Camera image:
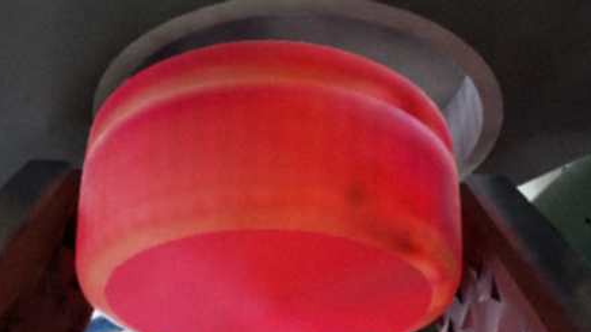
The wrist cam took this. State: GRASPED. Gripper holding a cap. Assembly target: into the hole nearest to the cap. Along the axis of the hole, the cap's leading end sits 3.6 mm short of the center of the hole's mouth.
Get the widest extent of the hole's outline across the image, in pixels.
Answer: 370
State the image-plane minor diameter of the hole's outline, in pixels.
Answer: 209
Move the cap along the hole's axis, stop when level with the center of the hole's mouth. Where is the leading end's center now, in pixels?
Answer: (271, 144)
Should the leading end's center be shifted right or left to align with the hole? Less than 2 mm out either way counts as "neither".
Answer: right
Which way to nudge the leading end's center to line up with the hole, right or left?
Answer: right
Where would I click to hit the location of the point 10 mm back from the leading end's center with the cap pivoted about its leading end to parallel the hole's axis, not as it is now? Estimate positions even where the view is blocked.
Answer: (269, 249)
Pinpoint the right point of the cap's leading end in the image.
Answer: (447, 172)
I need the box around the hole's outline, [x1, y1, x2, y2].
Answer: [112, 12, 482, 222]
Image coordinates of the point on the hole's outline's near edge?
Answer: (301, 12)
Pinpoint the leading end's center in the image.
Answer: (271, 171)
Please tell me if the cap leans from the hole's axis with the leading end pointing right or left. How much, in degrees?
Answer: 0 degrees
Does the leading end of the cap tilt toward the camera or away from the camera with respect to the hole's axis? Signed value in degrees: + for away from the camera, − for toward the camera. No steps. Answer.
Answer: 5
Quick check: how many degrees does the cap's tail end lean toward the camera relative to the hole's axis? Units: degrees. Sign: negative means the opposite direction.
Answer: 5
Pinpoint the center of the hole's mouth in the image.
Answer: (296, 145)
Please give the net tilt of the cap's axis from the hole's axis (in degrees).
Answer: 5
